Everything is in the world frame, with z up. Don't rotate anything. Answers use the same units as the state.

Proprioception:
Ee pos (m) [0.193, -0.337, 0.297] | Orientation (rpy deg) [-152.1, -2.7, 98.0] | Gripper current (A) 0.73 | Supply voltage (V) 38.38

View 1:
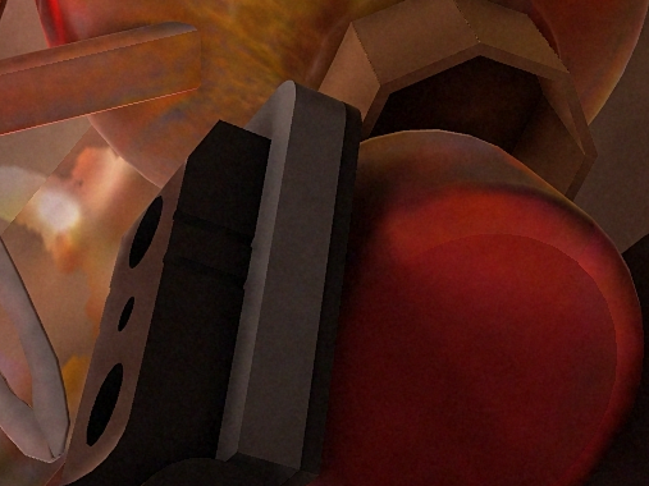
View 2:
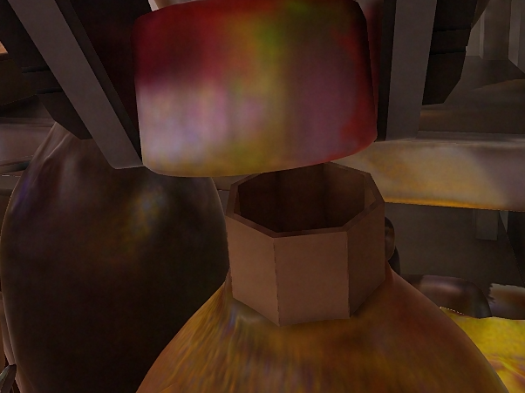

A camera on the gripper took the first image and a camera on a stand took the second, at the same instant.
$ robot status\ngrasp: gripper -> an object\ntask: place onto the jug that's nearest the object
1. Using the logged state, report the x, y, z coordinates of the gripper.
[0.193, -0.337, 0.297]
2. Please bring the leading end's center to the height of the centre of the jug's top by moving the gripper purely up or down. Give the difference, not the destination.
[0.000, 0.000, -0.013]
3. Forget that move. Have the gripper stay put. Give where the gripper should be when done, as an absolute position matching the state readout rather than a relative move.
[0.193, -0.337, 0.297]
